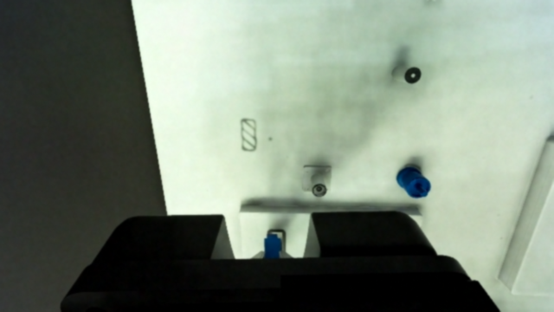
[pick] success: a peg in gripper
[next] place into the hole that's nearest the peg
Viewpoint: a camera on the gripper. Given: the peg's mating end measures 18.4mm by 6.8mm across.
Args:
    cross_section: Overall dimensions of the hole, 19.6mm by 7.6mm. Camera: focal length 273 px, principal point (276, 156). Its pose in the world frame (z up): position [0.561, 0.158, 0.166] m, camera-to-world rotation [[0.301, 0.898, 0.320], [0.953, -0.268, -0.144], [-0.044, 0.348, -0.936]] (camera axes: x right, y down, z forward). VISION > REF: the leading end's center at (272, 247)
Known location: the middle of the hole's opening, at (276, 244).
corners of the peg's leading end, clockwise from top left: (266, 234), (277, 233), (277, 261), (267, 261)
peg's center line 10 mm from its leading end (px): (272, 255)
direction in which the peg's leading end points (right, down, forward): [-0.03, -0.12, 0.99]
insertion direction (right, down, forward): [0.04, -0.35, 0.94]
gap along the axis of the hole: 6.4 mm
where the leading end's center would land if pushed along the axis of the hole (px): (272, 241)

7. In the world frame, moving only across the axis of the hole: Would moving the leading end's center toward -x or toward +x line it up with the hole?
+x

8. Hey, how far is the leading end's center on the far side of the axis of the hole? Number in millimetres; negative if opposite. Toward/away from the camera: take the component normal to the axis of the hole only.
-2.6

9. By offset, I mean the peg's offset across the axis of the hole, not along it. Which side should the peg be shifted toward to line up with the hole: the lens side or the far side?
the far side

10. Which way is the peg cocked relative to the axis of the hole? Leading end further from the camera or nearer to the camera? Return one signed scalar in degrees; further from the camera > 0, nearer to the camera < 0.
13.8

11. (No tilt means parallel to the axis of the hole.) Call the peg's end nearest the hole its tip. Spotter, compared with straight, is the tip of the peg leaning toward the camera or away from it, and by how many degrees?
Away from the camera, 13.8°

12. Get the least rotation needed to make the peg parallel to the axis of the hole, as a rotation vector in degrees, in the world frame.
[8, 12, 0]

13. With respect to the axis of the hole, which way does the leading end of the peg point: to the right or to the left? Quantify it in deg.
3.4 deg left

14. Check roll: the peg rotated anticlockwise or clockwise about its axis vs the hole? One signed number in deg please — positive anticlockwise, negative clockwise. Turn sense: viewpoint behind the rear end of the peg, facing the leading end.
0.3

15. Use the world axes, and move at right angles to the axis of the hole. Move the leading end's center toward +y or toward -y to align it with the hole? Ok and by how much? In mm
1.5 mm +y

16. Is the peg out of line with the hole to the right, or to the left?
left

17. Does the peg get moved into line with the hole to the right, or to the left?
right

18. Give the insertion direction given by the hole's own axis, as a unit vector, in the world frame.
[0.00, 0.00, -1.00]
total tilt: 14.3 deg
